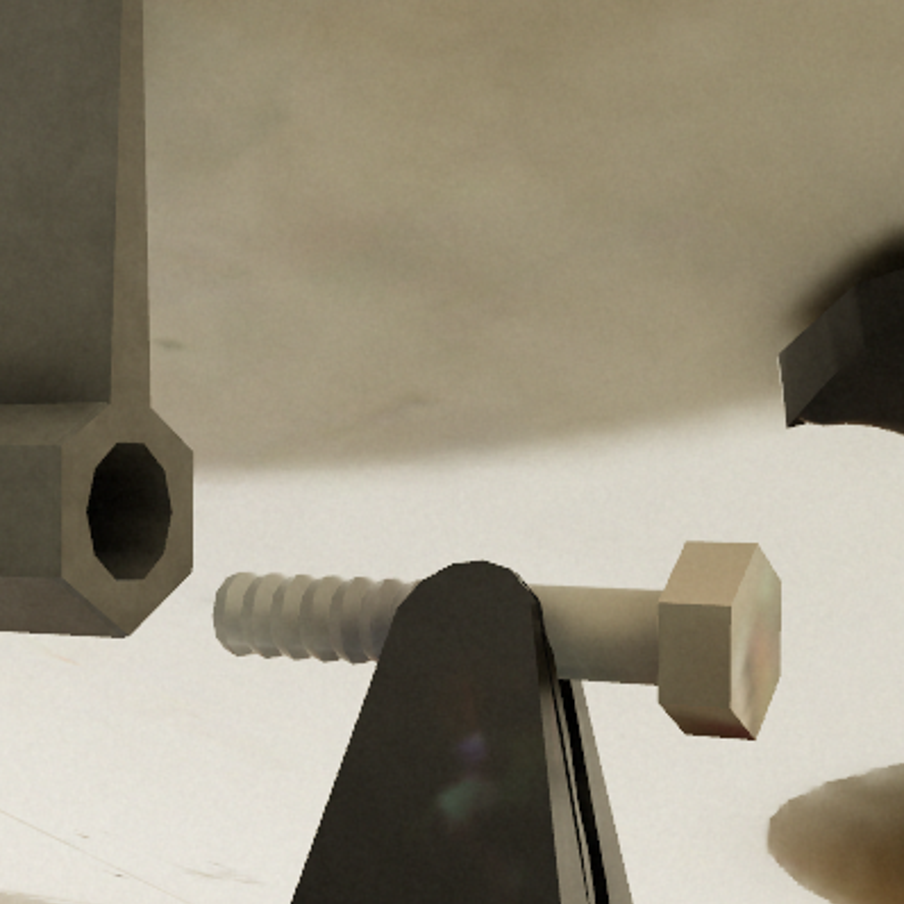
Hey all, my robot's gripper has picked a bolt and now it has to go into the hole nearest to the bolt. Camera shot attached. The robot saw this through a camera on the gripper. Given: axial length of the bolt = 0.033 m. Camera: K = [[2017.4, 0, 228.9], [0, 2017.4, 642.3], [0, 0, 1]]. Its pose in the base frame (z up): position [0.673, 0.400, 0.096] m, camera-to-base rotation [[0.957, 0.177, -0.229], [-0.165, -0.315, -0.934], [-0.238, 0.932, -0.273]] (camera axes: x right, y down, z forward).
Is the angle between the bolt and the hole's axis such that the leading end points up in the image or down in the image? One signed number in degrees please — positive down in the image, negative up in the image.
-1

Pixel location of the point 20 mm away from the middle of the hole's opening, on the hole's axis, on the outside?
(396, 514)

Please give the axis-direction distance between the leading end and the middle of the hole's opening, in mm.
8.3

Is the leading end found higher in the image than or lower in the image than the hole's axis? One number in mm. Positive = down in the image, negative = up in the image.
+6.3

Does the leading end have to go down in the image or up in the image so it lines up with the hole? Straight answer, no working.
up

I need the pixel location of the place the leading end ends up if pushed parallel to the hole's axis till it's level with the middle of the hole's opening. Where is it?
(127, 608)

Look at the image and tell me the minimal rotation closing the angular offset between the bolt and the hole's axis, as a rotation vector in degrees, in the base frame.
[0, -1, 4]

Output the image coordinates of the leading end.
(231, 613)

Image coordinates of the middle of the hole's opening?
(130, 511)

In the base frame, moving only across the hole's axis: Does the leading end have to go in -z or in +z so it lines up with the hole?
-z

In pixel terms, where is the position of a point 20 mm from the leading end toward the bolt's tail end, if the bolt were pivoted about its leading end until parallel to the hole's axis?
(518, 626)

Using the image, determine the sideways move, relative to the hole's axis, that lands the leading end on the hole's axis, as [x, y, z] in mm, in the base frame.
[-0.9, 2.2, -5.9]

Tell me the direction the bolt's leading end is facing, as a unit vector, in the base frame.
[-0.95, -0.31, 0.01]

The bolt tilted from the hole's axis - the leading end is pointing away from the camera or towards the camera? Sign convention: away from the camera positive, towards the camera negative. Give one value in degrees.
-4

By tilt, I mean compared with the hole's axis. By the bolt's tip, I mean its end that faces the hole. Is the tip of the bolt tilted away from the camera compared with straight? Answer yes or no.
no

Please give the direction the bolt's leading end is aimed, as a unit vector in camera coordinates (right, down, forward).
[-0.86, -0.06, 0.51]
